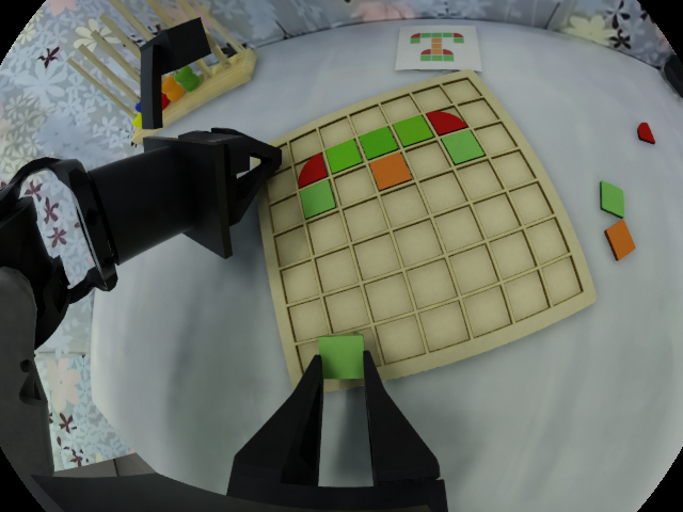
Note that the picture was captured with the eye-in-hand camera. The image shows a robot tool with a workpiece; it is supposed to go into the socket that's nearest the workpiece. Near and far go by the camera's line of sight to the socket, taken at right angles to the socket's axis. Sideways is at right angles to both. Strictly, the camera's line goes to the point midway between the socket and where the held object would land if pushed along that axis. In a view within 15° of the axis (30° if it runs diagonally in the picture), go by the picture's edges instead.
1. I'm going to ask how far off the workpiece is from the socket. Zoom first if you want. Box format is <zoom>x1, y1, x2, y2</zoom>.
<zoom>300, 280, 410, 390</zoom>
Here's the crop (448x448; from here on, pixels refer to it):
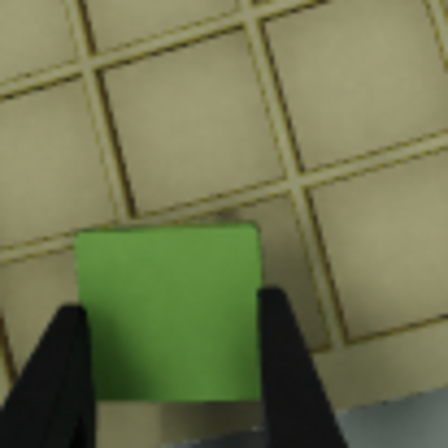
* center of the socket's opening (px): [230, 290]
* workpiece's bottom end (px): [174, 310]
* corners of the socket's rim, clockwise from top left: [134, 233], [288, 193], [329, 347], [173, 381]
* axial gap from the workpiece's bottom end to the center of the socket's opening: 26.9 mm
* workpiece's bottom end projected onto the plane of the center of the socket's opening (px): [226, 287]
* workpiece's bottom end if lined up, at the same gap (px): [179, 313]

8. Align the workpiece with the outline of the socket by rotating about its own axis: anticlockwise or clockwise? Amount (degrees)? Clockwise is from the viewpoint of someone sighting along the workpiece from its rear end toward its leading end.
anticlockwise, 12.4 degrees

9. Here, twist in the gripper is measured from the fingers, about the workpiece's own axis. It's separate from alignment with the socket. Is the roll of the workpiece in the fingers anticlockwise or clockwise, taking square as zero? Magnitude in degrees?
anticlockwise, 0.8 degrees

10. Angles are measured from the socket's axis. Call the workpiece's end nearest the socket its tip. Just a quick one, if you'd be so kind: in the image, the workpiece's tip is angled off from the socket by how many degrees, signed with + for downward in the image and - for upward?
-10.7°

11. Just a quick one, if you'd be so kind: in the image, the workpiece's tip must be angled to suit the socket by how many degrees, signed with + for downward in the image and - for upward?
+10.7°

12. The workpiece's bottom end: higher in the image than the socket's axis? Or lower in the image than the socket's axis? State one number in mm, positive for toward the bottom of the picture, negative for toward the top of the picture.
-0.7
